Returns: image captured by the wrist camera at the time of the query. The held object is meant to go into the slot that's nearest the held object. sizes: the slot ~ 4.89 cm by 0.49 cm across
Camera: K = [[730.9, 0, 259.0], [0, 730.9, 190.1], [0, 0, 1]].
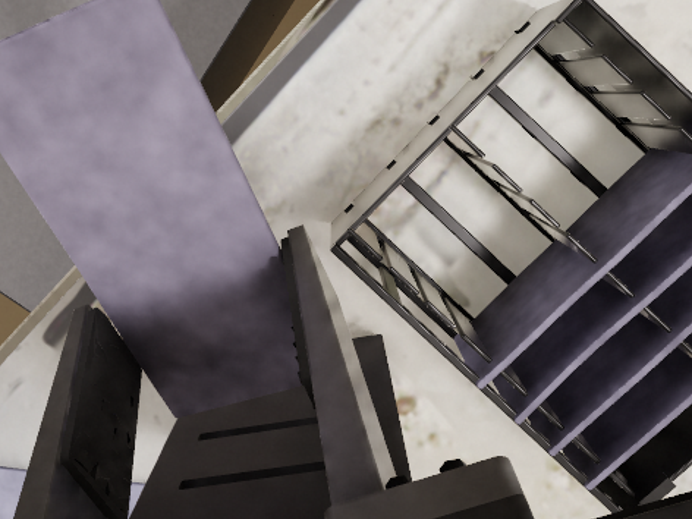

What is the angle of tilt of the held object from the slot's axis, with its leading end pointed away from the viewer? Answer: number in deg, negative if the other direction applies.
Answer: +19
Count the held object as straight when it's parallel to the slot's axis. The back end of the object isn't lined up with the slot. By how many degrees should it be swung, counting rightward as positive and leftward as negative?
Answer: +14°
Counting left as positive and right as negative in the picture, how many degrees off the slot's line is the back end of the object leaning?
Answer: 14°
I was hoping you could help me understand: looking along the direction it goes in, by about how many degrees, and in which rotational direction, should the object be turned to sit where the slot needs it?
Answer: 5° counterclockwise
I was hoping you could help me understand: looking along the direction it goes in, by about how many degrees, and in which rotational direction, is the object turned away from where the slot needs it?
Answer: 5° clockwise
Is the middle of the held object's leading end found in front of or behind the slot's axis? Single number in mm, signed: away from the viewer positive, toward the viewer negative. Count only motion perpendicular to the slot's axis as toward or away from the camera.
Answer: -3
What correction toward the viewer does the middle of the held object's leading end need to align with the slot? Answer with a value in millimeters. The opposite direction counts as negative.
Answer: -3
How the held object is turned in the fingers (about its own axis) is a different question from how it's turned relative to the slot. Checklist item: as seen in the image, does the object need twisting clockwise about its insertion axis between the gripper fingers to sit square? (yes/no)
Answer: No
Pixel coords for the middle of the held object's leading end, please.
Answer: (255, 395)
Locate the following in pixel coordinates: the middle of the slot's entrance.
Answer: (267, 473)
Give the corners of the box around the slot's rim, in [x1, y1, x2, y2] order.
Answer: [177, 456, 357, 490]
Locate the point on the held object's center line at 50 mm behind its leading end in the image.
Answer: (170, 246)
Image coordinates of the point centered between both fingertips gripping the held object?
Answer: (207, 306)
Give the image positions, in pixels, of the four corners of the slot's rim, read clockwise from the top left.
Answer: (181, 480), (356, 456), (357, 465), (177, 490)
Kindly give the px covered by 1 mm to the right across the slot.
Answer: 3.7
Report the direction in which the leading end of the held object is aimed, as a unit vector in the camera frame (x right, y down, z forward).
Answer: [0.39, 0.81, 0.43]
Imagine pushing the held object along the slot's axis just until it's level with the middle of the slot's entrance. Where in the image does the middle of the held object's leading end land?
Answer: (272, 478)
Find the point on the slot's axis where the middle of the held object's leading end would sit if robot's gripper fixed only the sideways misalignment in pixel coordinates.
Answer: (250, 392)
